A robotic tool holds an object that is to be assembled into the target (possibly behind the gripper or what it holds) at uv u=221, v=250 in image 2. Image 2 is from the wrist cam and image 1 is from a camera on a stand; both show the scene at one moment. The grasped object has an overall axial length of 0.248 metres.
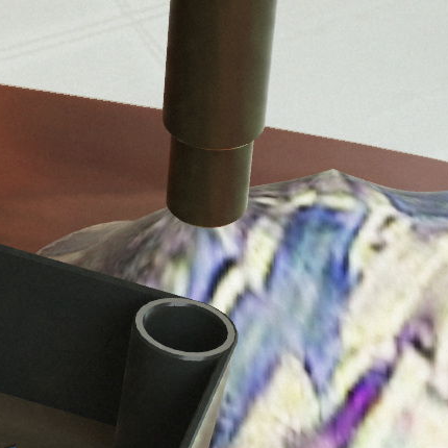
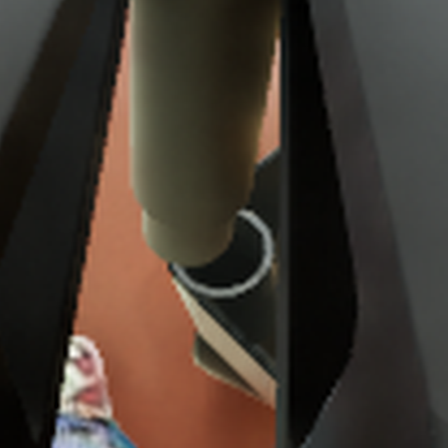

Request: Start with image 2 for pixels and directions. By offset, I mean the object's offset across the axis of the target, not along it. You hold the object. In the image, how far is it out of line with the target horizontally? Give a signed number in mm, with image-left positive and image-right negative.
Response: +4.2 mm
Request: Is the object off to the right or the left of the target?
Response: It's off to the left.
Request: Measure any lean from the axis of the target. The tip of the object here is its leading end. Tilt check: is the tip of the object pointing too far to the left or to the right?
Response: left
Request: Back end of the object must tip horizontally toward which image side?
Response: Left
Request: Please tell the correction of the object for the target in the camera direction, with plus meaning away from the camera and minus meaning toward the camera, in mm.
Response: +3.8 mm
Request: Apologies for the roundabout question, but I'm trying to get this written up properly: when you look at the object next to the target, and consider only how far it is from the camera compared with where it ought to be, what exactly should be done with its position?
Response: Move it farther from the camera
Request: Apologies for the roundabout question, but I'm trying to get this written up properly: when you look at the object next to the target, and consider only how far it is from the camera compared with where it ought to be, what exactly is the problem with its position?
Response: It's too close to the camera
